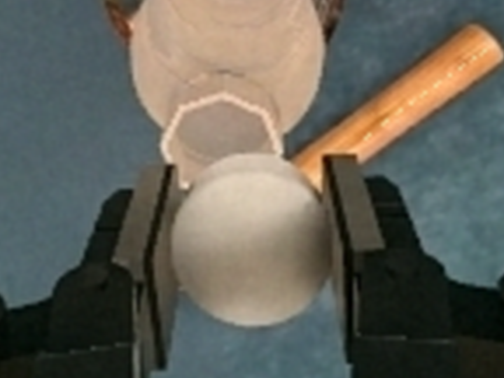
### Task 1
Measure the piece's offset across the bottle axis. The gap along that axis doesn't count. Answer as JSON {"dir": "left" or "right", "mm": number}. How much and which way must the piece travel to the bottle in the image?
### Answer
{"dir": "left", "mm": 7}
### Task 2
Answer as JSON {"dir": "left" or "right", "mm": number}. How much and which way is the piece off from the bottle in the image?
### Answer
{"dir": "right", "mm": 7}
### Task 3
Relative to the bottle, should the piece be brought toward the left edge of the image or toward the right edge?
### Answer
It should be brought toward the left edge.
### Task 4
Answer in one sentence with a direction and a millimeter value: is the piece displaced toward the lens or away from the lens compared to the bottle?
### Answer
It is displaced 14 mm away from the lens.
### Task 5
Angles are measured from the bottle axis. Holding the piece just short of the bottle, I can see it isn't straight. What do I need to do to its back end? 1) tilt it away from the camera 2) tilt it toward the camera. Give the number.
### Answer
1
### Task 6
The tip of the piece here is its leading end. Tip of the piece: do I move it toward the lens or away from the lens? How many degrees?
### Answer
Toward the lens, 15°
